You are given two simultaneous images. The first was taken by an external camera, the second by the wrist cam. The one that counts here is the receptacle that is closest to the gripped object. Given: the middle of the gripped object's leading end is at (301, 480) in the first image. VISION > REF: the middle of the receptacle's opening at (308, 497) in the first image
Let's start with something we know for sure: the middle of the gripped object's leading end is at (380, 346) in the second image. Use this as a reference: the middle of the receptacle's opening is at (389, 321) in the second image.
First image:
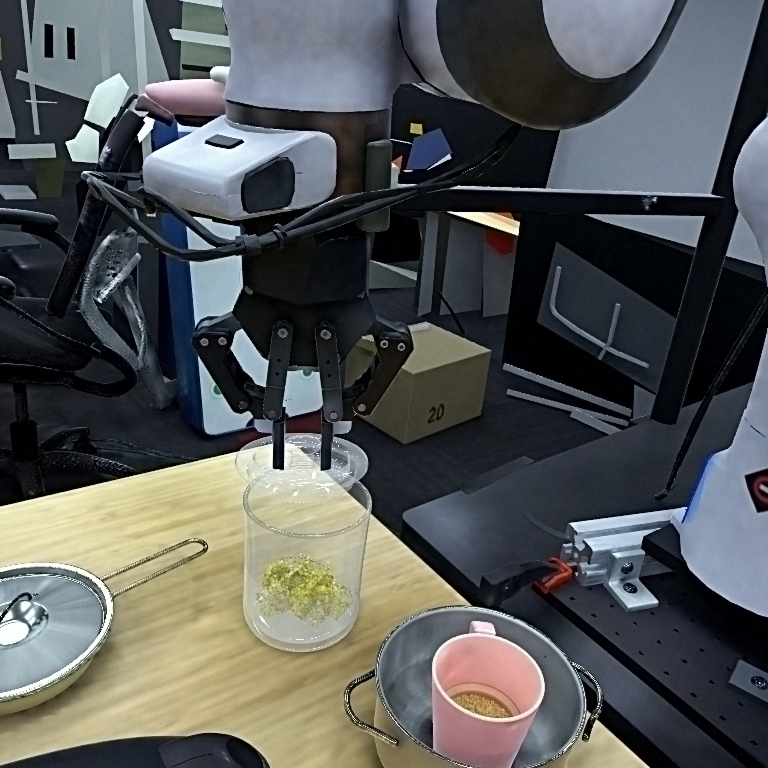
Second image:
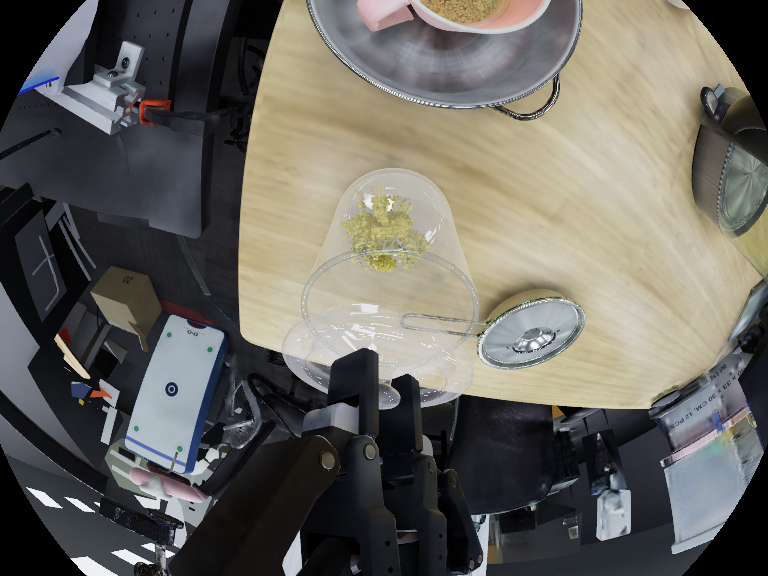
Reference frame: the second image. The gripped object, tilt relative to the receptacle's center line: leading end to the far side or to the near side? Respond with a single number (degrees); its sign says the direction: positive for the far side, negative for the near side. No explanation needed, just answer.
-6
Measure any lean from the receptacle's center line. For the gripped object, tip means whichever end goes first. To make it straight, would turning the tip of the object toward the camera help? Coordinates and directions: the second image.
No
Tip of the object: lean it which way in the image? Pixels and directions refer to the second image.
Left
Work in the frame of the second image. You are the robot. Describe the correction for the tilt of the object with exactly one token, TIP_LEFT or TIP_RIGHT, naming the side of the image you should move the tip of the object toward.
TIP_LEFT
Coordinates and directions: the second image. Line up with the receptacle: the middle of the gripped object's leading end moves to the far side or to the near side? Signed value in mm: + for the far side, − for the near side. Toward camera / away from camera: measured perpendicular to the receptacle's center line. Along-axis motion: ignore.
-9.6
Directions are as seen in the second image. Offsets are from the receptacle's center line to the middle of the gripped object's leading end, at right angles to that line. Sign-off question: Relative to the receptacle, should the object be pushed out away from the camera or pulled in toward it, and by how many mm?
In toward the camera, 9.6 mm
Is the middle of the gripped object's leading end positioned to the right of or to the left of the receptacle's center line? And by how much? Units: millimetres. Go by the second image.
3.7 mm left
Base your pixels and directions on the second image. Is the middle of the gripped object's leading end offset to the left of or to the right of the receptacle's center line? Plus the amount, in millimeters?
3.7 mm left
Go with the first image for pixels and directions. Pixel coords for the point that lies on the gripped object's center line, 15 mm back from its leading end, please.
(302, 459)
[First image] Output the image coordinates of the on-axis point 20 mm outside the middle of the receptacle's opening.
(309, 472)
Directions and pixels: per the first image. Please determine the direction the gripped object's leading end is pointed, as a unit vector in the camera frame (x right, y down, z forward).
[-0.06, 0.96, 0.28]
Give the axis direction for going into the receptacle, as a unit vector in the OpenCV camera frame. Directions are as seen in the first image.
[-0.10, 0.91, 0.41]
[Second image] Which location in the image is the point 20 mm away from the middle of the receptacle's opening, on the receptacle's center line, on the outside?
(387, 357)
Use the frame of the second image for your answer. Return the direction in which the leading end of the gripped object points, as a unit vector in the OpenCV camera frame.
[0.14, -0.76, 0.64]
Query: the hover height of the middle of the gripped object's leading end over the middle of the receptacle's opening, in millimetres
7.7
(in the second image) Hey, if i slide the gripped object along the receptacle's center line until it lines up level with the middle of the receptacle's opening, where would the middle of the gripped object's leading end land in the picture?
(381, 333)
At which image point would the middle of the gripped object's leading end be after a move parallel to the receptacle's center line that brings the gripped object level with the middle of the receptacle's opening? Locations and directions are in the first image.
(301, 490)
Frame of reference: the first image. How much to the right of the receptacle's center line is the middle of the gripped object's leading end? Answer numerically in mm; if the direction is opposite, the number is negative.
-5.0
